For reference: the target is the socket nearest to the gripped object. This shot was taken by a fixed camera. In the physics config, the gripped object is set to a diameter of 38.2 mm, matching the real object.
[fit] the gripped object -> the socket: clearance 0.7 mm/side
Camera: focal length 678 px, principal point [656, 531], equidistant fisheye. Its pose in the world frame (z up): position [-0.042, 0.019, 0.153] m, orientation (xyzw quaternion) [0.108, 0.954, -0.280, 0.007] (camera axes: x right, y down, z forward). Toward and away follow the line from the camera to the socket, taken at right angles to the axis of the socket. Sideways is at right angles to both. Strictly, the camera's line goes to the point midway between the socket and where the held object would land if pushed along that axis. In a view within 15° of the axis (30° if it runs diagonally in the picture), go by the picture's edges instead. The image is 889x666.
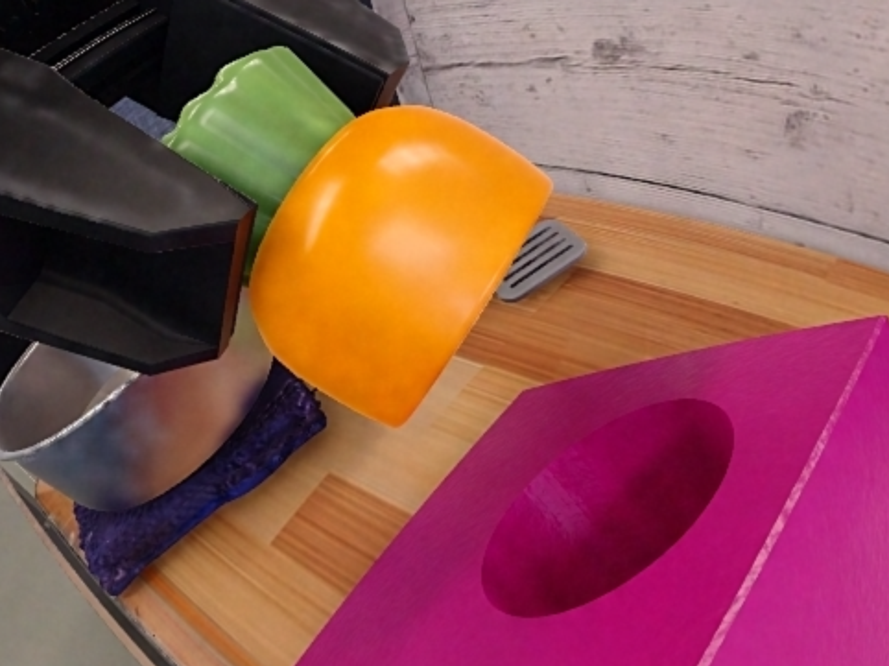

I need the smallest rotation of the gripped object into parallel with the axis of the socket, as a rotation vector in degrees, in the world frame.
[1, -19, -9]
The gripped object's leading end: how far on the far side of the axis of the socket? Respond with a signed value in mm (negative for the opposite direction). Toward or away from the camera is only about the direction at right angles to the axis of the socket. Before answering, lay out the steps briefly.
Leading end at [473, 303], socket at [600, 496]
Gap along the axis ≈ 28.4 mm
Pushed straight in, it lands at [594, 464]
Its miss has a component of 29.2 px further from the camera
Scale that way ≈ 3.2 px/mm
Offset = 29.2 / 3.2 = 9.1 mm
So: 9.1
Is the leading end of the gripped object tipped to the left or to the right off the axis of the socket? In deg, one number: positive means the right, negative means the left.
21
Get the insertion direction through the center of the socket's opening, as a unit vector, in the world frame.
[-0.38, 0.37, -0.85]
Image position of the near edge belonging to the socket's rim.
[651, 565]
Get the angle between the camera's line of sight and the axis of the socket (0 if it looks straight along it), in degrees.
63°
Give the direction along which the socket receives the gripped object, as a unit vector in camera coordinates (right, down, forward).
[0.50, 0.68, 0.54]
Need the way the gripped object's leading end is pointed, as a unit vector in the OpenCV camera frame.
[0.77, 0.44, 0.45]
